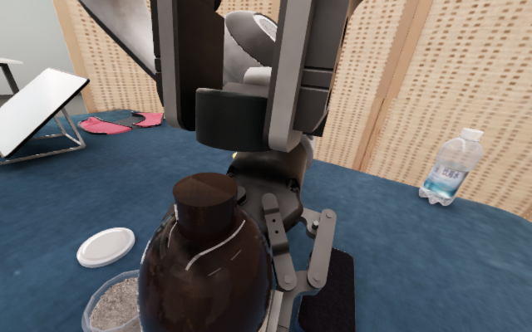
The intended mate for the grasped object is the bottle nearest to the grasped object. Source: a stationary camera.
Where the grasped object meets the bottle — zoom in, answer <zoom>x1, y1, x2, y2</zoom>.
<zoom>110, 40, 350, 280</zoom>
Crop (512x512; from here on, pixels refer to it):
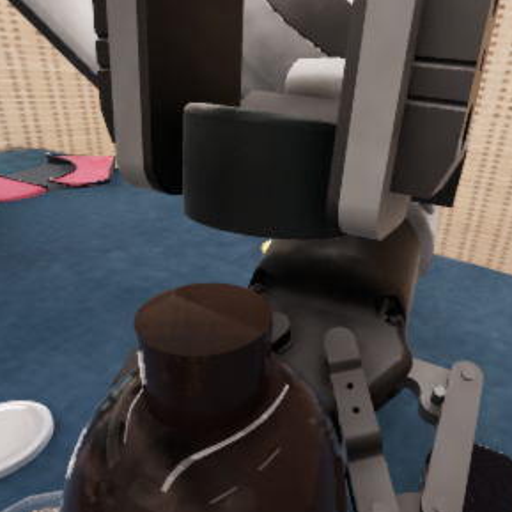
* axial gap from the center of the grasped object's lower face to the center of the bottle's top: 20 mm
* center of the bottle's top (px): (206,313)
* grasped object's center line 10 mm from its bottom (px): (278,153)
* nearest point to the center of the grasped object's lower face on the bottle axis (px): (200,211)
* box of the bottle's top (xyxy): [133, 282, 272, 356]
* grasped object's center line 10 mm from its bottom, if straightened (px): (275,154)
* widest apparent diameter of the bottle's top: 139 px
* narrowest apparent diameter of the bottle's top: 73 px
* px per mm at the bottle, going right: 5.7
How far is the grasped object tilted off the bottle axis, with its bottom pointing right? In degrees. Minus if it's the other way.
-4
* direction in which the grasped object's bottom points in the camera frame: [-0.13, 0.94, 0.32]
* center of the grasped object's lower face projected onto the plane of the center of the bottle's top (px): (270,316)
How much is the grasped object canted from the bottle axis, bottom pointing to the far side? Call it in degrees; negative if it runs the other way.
-7
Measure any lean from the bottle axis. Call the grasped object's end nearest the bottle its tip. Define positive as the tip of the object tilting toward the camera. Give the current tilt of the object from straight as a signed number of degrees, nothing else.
7
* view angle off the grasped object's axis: 78°
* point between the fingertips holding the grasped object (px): (274,160)
